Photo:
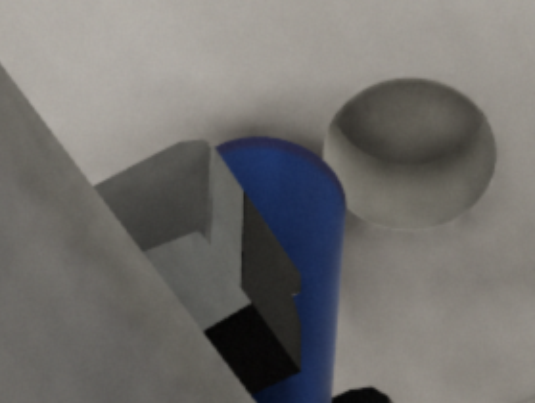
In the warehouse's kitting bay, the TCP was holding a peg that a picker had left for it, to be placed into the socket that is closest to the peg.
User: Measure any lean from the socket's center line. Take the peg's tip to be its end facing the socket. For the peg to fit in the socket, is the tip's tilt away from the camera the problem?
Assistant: No

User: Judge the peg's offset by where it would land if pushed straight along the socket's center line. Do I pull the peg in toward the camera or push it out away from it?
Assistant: Pull it in toward the camera, 3.7 mm.
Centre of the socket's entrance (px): (409, 156)
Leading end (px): (263, 201)
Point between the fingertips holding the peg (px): (260, 343)
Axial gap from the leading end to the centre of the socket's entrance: 4.0 mm
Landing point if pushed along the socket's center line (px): (266, 181)
